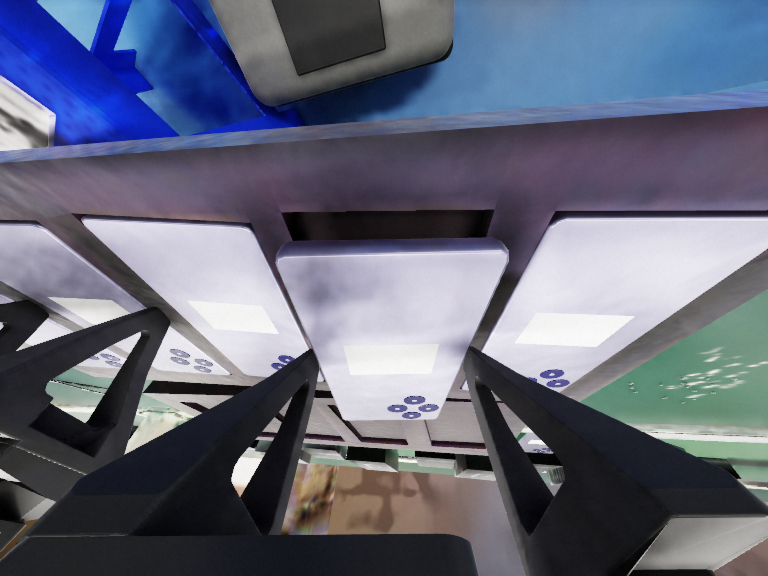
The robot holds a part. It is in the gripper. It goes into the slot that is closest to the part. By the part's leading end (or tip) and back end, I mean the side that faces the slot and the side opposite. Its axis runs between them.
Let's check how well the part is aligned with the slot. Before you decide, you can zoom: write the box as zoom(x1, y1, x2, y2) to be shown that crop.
zoom(130, 20, 540, 430)
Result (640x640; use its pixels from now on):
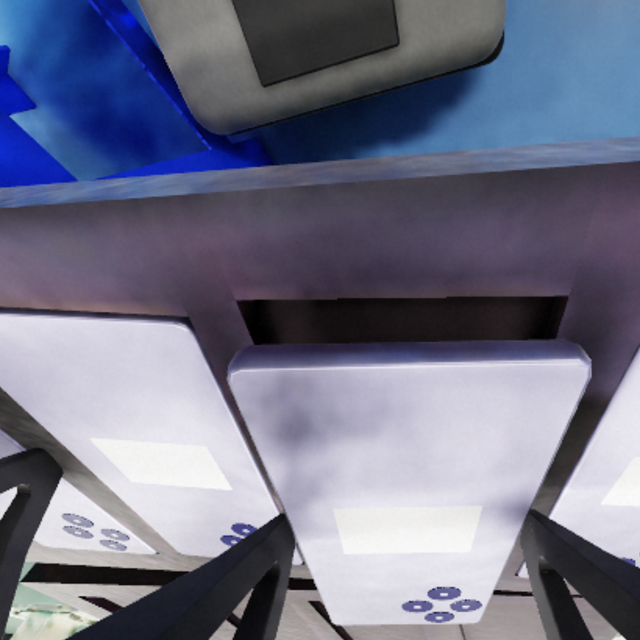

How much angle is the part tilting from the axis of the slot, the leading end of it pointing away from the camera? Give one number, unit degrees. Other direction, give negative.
+3

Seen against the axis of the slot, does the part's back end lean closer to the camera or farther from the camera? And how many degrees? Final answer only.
closer, 3°

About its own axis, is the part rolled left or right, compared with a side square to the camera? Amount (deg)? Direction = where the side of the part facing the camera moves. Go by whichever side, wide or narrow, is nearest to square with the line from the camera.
right, 1°

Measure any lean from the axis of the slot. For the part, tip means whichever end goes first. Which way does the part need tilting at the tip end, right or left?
Right

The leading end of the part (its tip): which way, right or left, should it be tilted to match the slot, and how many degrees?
Right, 5°

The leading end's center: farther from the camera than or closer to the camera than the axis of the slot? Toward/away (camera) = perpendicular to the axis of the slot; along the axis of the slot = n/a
farther

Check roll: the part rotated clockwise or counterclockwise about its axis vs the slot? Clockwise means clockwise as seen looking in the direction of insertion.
clockwise

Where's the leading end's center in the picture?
[406, 530]

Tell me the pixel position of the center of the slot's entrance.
[407, 490]

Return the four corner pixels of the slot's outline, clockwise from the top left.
[233, 298], [571, 293], [482, 572], [345, 564]

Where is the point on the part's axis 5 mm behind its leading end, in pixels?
[406, 543]

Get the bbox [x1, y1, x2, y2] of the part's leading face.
[231, 336, 585, 608]

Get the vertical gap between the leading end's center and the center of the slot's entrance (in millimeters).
15 mm

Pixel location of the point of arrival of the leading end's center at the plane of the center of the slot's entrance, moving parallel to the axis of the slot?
[408, 494]

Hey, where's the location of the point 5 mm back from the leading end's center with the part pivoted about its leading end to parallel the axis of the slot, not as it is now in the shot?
[405, 543]

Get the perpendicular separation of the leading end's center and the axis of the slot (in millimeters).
3 mm

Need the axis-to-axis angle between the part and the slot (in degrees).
6°
